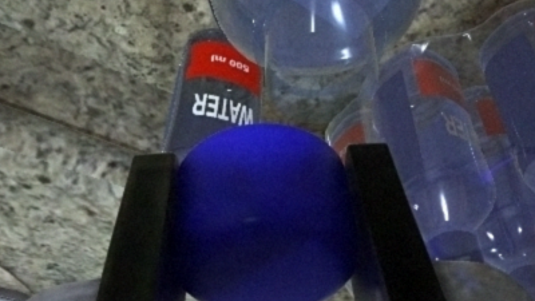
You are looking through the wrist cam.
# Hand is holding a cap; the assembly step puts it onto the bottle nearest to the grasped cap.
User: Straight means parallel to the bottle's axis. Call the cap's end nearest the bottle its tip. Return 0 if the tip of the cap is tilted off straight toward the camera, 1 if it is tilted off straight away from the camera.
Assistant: 1
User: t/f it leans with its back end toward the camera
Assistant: true
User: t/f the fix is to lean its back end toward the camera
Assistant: false
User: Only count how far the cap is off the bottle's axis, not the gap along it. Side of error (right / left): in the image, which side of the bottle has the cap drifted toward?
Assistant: Left
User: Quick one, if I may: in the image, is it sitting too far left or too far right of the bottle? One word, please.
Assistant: left
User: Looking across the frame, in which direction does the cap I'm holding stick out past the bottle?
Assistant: To the left.
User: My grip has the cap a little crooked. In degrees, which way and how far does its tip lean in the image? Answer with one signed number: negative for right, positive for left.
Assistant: 4.3°
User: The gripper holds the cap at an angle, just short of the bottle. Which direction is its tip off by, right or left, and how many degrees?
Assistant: Left, 4.3 degrees
